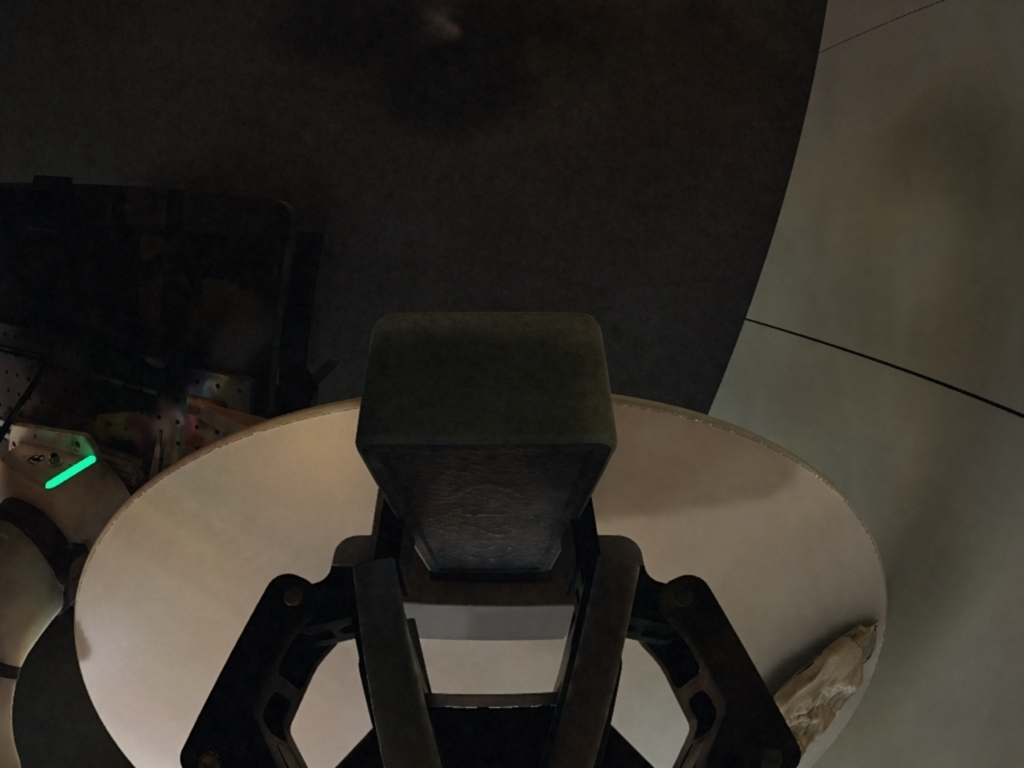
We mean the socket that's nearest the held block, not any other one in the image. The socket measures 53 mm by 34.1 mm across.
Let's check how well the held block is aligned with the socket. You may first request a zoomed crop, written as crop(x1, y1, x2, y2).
crop(180, 110, 750, 680)
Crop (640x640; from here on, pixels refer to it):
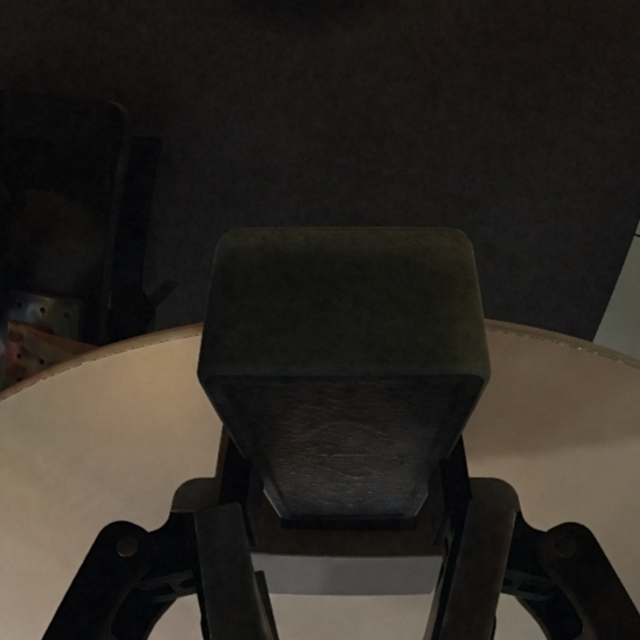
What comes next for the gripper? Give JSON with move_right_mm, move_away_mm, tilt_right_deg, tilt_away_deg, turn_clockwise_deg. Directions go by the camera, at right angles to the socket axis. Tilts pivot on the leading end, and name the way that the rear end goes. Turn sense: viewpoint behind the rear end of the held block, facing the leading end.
{"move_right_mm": 0.3, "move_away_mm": -0.1, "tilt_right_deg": 2, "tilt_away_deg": 18, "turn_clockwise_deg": 0}
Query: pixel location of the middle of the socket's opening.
[346, 492]
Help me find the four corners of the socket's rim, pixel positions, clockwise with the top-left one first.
[280, 453], [409, 457], [417, 530], [276, 528]
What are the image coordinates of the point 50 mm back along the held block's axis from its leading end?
[346, 439]
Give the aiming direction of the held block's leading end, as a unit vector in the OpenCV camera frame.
[-0.04, 0.53, 0.84]
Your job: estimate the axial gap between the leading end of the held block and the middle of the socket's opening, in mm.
8.2 mm
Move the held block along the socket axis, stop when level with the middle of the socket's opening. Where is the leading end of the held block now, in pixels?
[345, 491]
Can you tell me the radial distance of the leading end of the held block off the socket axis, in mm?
0.3 mm
